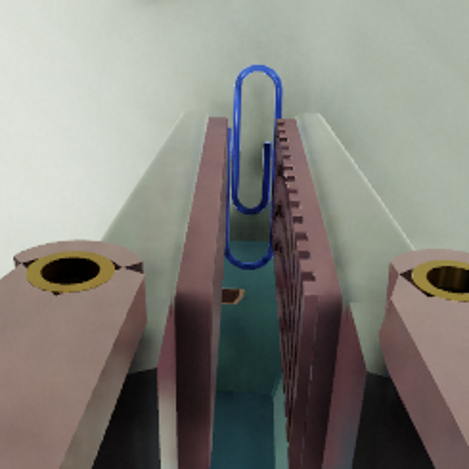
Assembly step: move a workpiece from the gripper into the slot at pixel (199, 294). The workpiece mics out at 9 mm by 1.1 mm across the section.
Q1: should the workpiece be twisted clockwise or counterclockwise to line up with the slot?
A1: clockwise
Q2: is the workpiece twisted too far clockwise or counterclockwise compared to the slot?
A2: counterclockwise
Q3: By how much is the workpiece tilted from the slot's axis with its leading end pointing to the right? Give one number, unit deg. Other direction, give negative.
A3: -4
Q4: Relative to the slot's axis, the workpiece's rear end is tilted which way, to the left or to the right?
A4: Right
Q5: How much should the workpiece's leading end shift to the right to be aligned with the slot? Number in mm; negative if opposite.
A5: -8.2
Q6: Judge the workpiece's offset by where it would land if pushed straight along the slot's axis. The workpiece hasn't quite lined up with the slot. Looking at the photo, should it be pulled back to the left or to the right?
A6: It should be pulled back to the left.
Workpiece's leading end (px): (247, 269)
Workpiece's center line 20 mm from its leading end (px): (251, 151)
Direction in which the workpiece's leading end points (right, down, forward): [-0.01, 0.96, 0.28]
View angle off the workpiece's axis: 67°
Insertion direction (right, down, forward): [0.07, 0.96, 0.26]
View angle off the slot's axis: 66°
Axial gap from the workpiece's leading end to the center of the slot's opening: 4.1 mm
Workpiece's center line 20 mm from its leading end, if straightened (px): (241, 150)
